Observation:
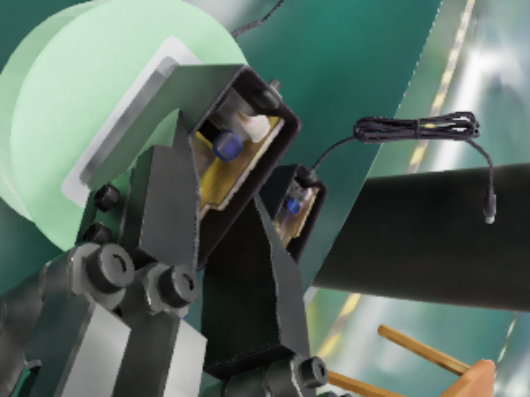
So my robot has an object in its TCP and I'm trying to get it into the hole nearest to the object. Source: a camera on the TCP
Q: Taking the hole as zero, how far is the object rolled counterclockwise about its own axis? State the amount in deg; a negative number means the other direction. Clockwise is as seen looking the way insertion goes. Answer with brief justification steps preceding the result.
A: Across its leading end, its midline runs from [114, 209] to [206, 87]
Matched to the hole, that would run from [116, 210] to [204, 86]
So it's rolled about 2° clockwise
Answer: -2

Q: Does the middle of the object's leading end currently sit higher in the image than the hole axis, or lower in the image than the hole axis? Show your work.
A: Leading end at [161, 147], hole at [151, 138]
Gap along the axis ≈ 9.4 mm
Pushed straight in, it lands at [147, 141]
Its miss has a component of 4.0 px down in the image
Scale that way ≈ 2.97 px/mm
Offset = 4.0 / 2.97 = 1.3 mm
Answer: lower

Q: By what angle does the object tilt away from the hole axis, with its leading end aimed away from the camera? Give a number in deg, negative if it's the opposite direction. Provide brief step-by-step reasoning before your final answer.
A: If it were straight, the object would be seen about 33° from end-on
It's seen about 24° from end-on
Its tail end leans 33 - 24 = 9° towards the camera, so its leading end points away from the camera
Answer: 9
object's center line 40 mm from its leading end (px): [222, 170]
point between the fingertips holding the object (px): [205, 143]
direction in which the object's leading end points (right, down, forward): [-0.40, -0.17, 0.90]
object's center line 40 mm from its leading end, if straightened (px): [239, 182]
